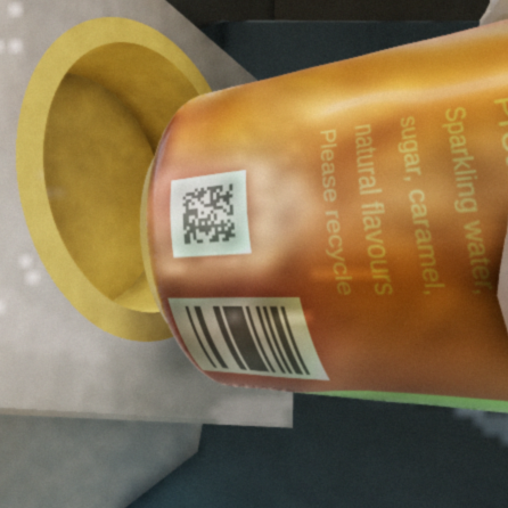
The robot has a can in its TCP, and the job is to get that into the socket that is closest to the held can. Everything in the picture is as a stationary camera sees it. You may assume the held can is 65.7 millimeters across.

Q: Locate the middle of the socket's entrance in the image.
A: [153, 172]
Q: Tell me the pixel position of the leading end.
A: [195, 235]
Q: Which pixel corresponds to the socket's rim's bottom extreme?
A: [173, 308]
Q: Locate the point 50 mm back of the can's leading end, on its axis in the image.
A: [425, 217]
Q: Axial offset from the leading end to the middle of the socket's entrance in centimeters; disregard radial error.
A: 0.68 cm
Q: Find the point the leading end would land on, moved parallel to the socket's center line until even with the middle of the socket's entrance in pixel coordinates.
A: [173, 237]
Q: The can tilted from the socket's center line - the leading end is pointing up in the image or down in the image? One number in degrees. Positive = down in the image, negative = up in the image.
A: -1
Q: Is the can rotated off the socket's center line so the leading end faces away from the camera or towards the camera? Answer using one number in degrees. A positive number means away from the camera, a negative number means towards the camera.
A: -8
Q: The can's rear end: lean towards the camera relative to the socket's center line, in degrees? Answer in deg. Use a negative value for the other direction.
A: -8
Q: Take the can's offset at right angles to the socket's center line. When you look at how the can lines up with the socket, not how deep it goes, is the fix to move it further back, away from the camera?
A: No
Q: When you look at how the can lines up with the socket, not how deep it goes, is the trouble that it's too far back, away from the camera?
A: Yes
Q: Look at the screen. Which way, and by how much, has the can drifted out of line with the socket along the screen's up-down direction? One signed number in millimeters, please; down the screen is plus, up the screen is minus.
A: +16.8 mm
